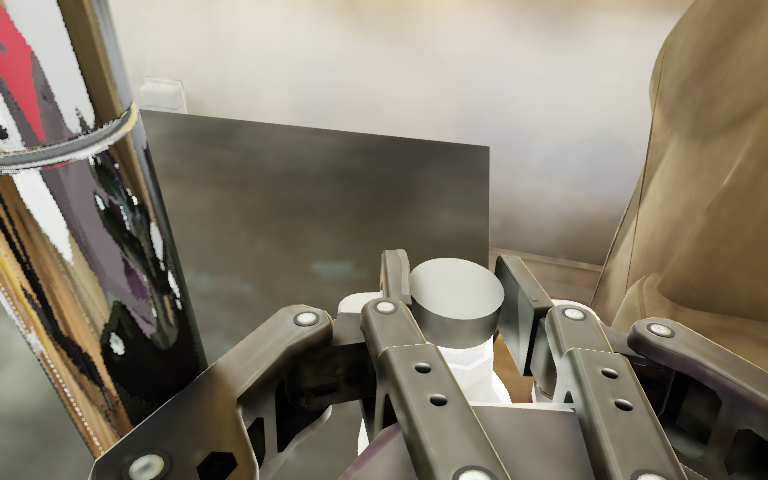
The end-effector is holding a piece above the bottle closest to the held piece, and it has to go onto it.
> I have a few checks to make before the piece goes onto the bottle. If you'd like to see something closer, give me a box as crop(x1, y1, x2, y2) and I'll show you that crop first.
crop(380, 260, 540, 420)
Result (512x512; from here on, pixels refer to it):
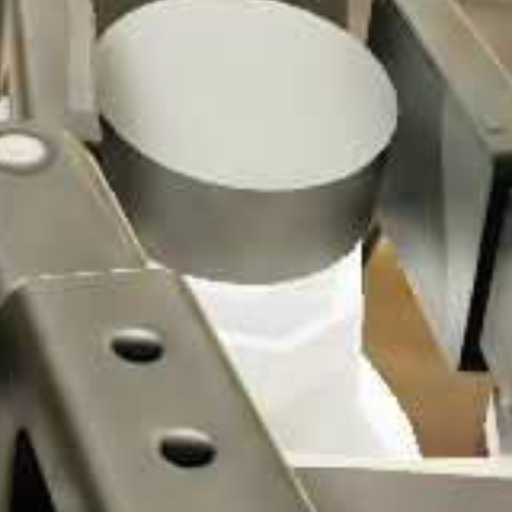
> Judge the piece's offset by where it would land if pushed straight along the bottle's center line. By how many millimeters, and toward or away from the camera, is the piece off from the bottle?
7.1 mm away from the camera.
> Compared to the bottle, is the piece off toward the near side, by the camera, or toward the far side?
Toward the far side, 7.1 mm.
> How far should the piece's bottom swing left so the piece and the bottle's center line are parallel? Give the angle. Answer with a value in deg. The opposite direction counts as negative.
-1
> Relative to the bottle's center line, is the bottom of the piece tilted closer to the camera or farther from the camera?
Closer
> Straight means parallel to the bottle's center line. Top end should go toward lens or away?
toward
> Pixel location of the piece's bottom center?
(225, 176)
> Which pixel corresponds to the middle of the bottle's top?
(242, 250)
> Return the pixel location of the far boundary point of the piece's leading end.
(242, 86)
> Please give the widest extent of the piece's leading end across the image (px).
299 px
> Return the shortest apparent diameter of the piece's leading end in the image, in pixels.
196 px
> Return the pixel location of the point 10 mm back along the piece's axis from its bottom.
(239, 99)
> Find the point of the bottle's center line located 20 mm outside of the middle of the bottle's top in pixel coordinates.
(268, 102)
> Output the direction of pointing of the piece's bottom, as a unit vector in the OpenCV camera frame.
[-0.06, 0.83, 0.56]
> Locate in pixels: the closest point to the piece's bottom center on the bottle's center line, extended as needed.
(245, 234)
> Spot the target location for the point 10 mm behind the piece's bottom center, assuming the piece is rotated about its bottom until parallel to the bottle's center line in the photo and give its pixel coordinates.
(237, 104)
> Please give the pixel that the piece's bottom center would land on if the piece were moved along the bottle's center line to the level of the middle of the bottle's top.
(223, 193)
